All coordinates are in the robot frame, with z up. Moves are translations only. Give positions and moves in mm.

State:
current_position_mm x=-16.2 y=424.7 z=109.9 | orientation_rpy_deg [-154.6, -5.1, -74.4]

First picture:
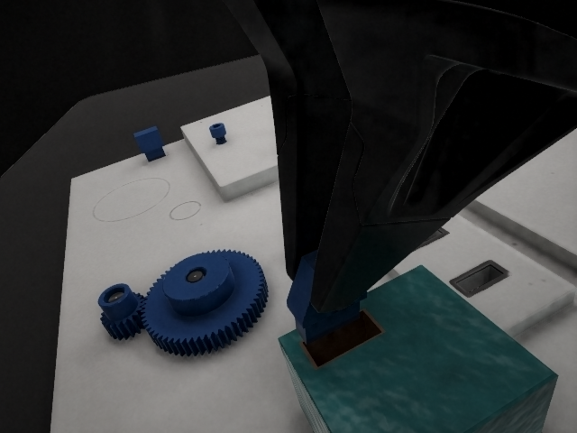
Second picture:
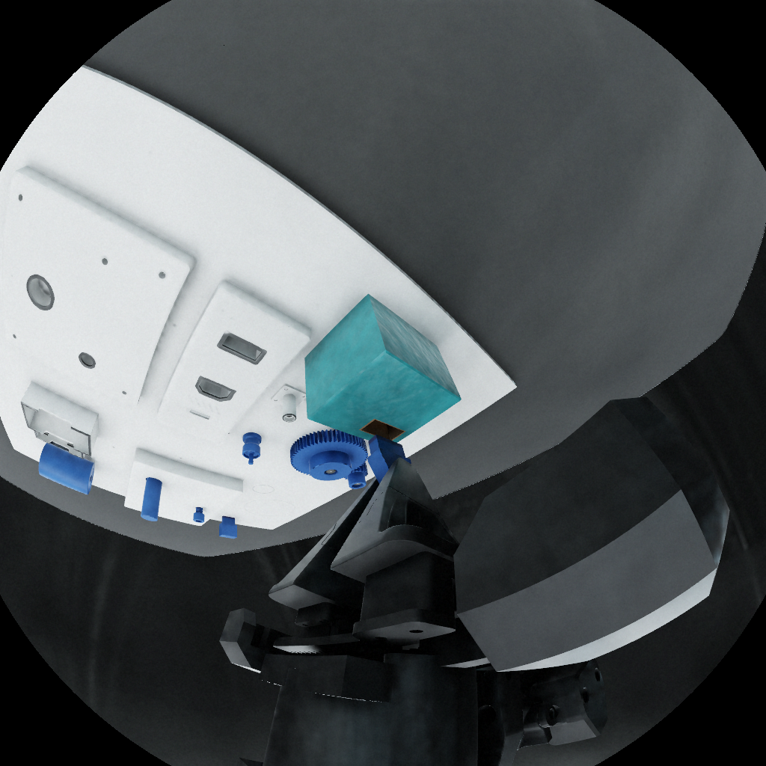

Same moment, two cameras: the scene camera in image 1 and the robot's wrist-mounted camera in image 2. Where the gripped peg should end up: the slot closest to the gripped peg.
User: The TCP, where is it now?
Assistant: x=-16.2 y=424.7 z=109.9
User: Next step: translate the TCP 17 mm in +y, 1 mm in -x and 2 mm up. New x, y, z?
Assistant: x=-17.2 y=441.7 z=111.9
